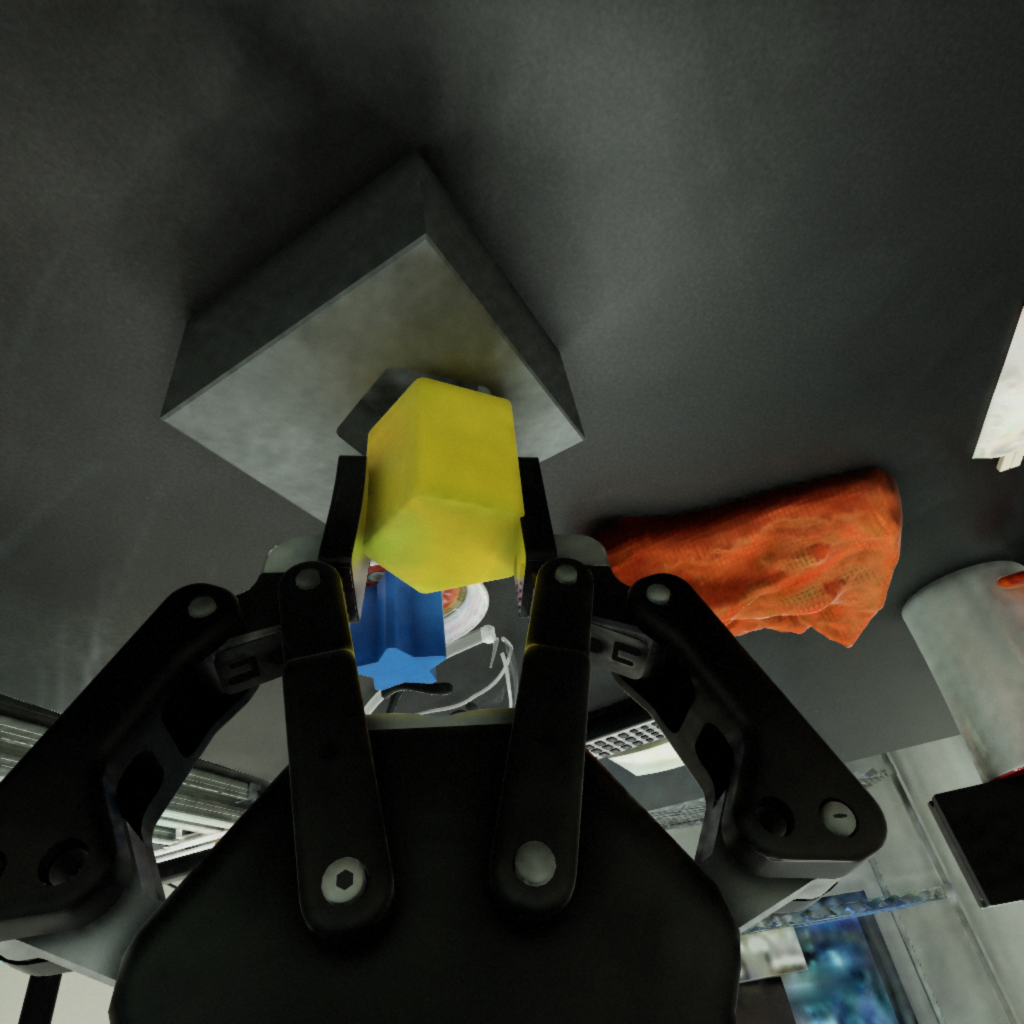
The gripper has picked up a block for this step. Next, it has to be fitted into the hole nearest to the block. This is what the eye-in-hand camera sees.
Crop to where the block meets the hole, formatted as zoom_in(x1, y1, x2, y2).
zoom_in(290, 310, 680, 700)
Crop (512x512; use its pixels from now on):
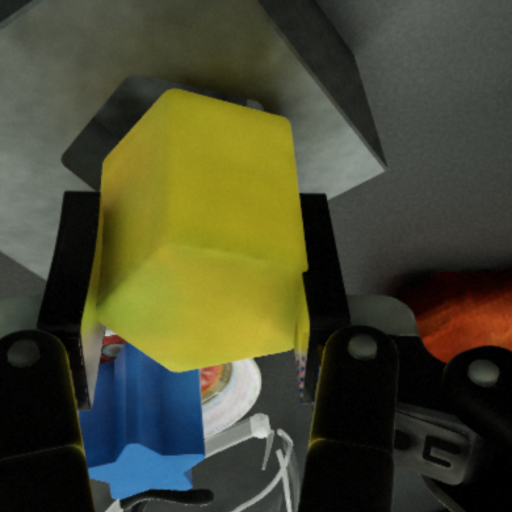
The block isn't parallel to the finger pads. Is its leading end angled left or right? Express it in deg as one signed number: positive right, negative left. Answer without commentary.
0
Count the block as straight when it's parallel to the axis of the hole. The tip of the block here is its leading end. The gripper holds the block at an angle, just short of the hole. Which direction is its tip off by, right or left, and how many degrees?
Right, 4 degrees
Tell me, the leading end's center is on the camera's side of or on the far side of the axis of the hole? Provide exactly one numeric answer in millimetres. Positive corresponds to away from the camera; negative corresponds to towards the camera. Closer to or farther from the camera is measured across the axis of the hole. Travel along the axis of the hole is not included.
0.5
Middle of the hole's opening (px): [171, 156]
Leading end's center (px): [204, 162]
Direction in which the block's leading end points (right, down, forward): [-0.08, -0.77, 0.63]
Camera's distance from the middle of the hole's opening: 18.2 cm
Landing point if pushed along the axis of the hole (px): [203, 155]
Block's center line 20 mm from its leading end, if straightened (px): [212, 234]
